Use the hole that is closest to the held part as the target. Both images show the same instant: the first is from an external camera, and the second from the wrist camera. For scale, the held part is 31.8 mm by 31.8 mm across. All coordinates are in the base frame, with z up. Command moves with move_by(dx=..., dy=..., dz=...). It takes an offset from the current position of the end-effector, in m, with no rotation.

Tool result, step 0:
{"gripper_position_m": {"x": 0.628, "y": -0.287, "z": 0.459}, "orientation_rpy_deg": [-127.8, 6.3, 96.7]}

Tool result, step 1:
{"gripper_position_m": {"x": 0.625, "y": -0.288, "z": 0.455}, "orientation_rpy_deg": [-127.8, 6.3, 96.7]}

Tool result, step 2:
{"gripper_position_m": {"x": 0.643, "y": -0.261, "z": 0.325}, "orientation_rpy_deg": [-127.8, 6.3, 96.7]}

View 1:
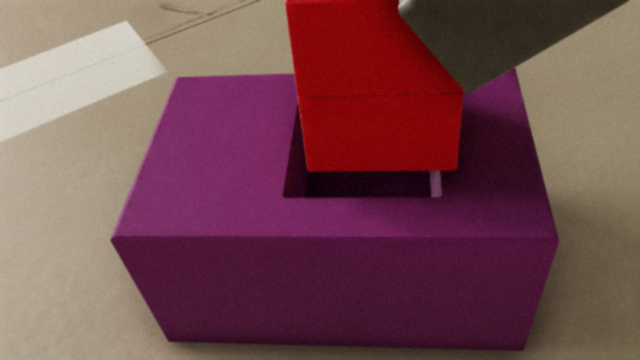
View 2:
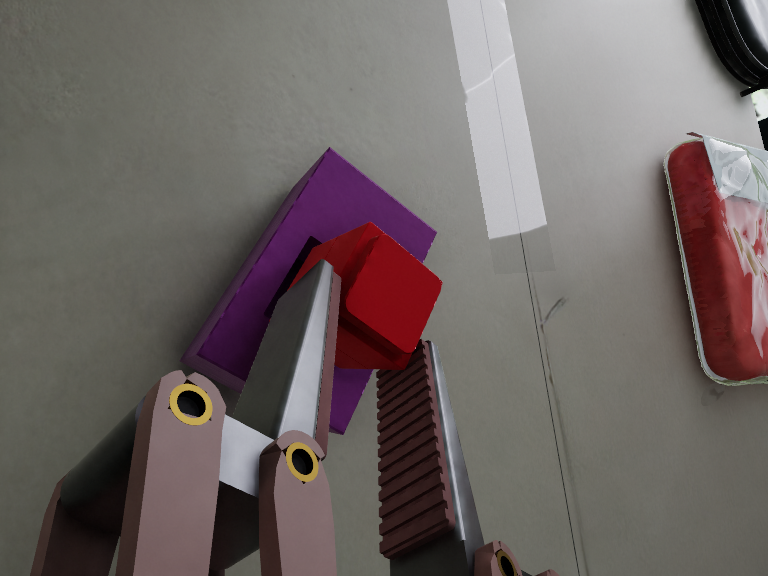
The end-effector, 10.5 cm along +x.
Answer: move_by(dx=0.105, dy=0.000, dz=0.000)
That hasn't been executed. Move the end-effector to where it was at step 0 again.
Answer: move_by(dx=-0.015, dy=-0.026, dz=0.134)
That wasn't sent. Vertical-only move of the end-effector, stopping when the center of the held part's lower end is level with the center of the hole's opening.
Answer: move_by(dx=0.000, dy=0.000, dz=-0.005)
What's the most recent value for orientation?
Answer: [-127.8, 6.3, 96.7]
